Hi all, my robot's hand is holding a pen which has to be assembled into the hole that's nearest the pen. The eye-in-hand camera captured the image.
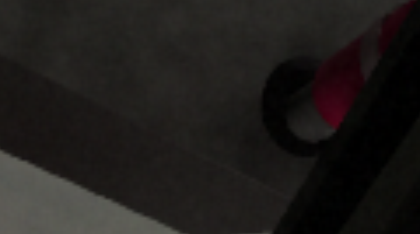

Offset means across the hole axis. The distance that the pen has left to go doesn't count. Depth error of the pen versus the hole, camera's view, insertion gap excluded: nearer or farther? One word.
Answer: nearer

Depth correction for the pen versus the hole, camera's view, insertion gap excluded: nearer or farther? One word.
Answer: farther

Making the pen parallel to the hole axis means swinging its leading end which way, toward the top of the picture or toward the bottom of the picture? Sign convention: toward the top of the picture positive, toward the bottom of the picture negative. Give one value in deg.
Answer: +5.9

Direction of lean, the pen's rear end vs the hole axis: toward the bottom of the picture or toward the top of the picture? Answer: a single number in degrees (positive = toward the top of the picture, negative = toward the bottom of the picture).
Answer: +5.9
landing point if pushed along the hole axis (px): (301, 116)
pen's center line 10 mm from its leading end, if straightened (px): (351, 103)
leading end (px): (310, 114)
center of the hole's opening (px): (305, 106)
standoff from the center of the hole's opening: 0.22 cm

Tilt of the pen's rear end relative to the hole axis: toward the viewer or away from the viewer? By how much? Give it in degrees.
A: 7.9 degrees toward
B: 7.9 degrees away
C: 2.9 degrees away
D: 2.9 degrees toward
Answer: A

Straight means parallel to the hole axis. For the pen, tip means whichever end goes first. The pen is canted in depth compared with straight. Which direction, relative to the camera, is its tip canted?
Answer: Away from the camera
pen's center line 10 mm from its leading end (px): (339, 98)
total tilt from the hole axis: 9.8 degrees
